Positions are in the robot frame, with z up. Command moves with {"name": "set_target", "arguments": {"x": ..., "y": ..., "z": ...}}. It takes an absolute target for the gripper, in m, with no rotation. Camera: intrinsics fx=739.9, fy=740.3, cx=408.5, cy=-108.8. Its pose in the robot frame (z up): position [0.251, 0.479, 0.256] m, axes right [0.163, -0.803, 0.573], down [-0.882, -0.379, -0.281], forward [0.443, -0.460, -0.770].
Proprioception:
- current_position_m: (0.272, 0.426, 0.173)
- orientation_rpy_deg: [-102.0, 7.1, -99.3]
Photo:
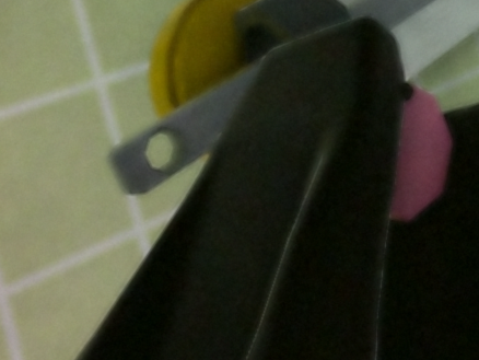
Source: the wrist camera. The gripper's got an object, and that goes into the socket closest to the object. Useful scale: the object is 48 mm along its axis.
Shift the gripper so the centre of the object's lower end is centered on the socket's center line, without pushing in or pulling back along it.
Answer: {"name": "set_target", "arguments": {"x": 0.271, "y": 0.429, "z": 0.173}}
